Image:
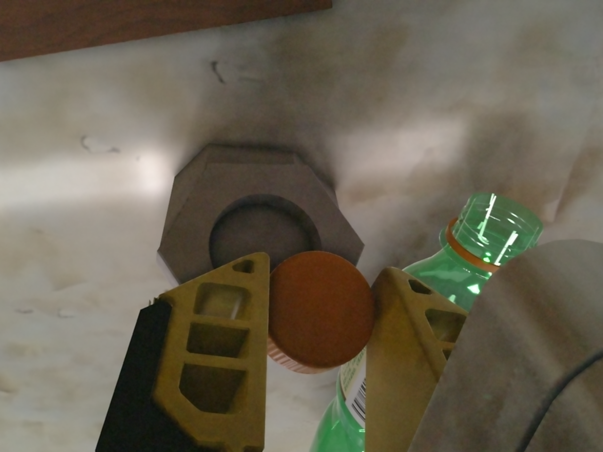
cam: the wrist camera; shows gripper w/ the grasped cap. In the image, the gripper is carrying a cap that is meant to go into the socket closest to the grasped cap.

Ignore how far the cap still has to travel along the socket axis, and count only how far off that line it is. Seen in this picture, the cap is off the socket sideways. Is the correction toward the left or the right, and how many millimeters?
Toward the left, 11.4 mm
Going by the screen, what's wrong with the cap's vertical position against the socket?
It's low
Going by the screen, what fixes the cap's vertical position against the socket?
Bring it higher
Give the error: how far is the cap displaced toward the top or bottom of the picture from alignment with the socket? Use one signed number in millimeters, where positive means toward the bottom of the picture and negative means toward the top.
+18.5 mm
